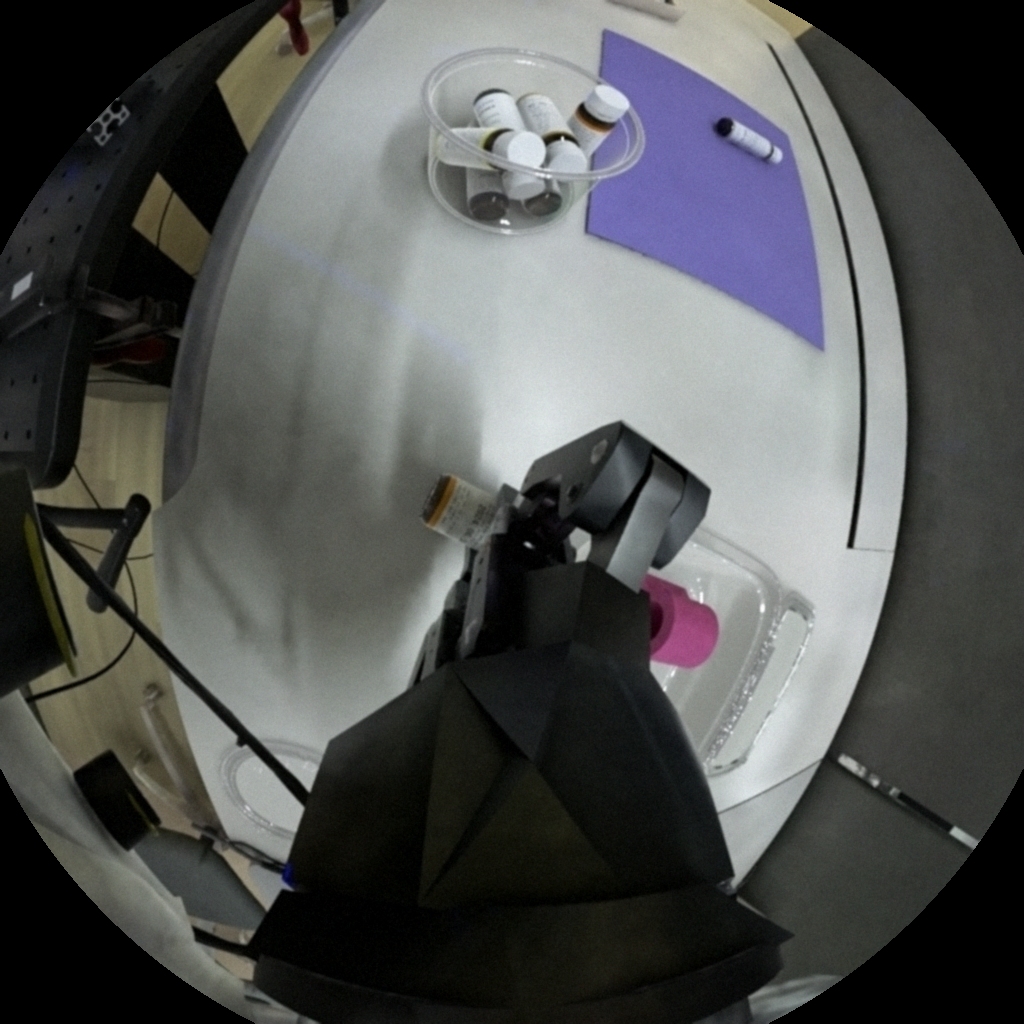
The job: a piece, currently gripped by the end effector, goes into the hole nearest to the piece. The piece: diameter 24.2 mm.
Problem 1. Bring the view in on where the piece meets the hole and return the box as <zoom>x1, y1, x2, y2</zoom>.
<zoom>360, 320, 800, 760</zoom>
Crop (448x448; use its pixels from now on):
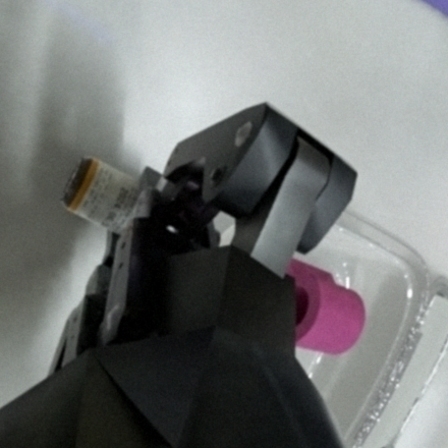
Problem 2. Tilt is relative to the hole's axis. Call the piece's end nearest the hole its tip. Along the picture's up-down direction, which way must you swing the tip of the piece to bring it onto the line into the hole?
Upward
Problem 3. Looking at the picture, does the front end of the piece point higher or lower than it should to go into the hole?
lower
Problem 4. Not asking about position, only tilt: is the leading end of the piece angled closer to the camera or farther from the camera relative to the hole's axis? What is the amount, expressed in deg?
farther, 1 degree
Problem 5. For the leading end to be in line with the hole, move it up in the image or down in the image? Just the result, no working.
down
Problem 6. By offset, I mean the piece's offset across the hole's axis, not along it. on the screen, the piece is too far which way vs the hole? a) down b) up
b
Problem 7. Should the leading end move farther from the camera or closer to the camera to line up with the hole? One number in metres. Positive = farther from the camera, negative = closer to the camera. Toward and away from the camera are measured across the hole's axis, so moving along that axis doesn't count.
+0.011
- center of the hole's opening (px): [293, 307]
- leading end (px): [208, 247]
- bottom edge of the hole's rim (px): [285, 328]
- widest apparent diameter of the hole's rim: 44 px
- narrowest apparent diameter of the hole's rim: 28 px
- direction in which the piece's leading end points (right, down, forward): [0.85, 0.44, 0.27]
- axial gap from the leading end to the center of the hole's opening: 0.069 m
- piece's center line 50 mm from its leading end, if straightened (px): [109, 208]
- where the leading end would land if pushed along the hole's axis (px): [314, 287]
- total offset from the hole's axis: 0.018 m
